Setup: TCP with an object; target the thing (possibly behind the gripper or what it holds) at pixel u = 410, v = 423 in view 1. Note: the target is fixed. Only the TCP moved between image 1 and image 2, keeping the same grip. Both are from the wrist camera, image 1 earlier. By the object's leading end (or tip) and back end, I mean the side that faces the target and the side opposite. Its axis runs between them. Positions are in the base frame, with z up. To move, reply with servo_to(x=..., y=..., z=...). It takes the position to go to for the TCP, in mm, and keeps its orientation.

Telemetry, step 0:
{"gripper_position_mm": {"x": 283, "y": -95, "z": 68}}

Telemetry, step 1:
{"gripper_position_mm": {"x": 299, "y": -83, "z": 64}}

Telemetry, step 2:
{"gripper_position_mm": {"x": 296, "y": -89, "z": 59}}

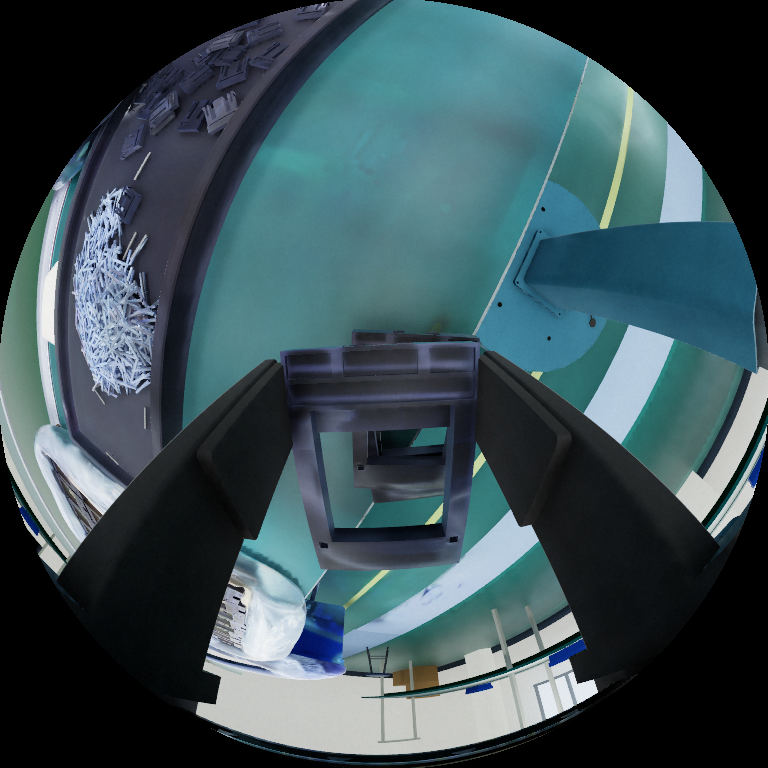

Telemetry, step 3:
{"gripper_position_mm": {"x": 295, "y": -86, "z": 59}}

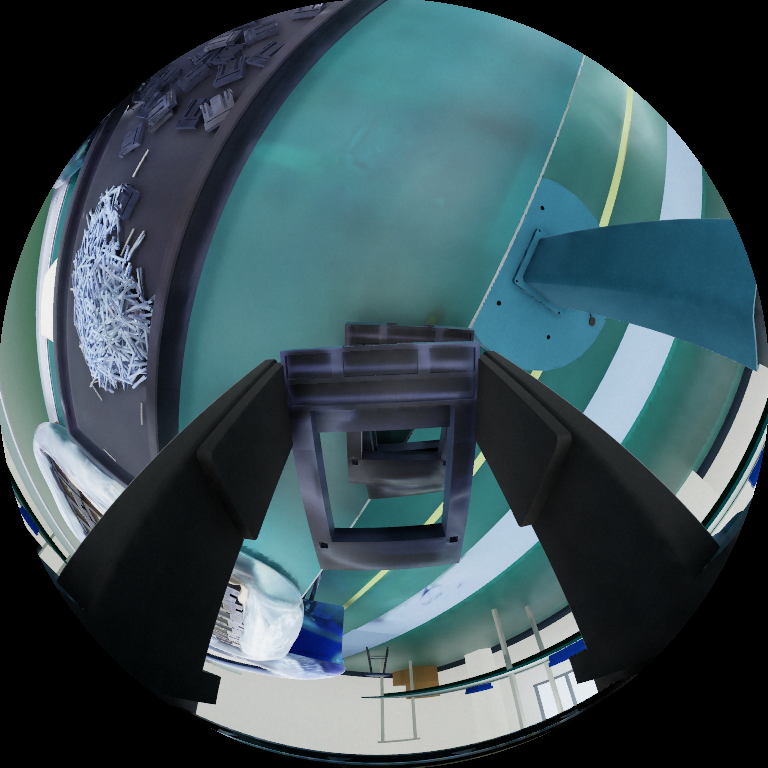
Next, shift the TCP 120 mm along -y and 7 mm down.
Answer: servo_to(x=295, y=-206, z=52)

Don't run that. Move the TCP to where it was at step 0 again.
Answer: servo_to(x=283, y=-95, z=68)
